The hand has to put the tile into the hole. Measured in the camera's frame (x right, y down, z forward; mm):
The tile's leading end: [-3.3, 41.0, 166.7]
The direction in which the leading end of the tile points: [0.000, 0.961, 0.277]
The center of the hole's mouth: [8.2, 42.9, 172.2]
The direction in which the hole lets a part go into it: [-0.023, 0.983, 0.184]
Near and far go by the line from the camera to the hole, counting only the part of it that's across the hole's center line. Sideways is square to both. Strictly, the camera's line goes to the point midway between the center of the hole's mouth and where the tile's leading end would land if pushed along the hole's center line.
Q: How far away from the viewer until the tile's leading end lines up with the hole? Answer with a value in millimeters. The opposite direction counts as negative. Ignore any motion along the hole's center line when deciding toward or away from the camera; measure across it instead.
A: 5.4
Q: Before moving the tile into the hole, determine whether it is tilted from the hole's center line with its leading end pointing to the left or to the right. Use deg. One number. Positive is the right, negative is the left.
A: 1
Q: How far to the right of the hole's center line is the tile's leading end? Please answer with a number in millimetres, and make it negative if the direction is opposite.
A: -11.4
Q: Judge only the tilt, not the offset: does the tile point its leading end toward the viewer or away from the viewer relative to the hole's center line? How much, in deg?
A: Away, 5°
